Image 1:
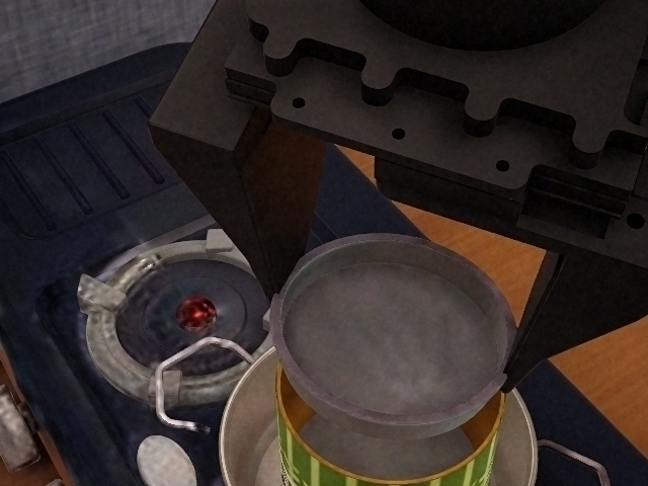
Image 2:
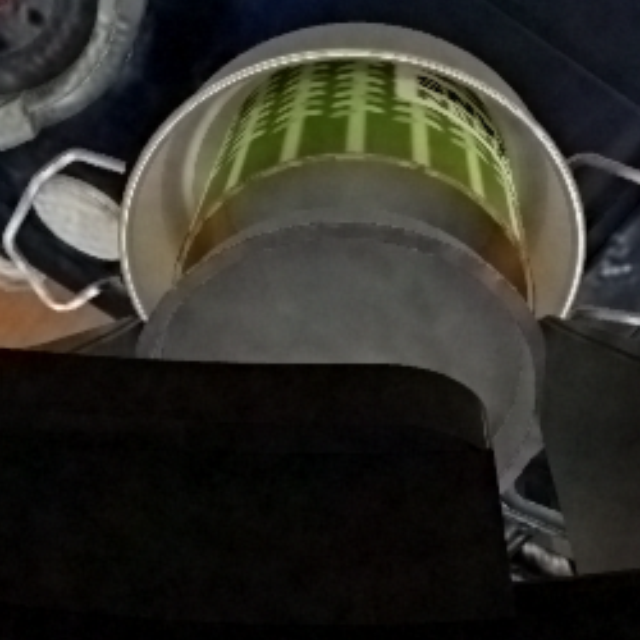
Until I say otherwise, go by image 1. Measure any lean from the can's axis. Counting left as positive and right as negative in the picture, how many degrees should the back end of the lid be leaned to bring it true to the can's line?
4°

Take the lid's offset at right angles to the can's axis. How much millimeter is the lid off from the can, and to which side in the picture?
1 mm to the left

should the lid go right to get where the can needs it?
yes

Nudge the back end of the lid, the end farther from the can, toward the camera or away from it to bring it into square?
Toward the camera
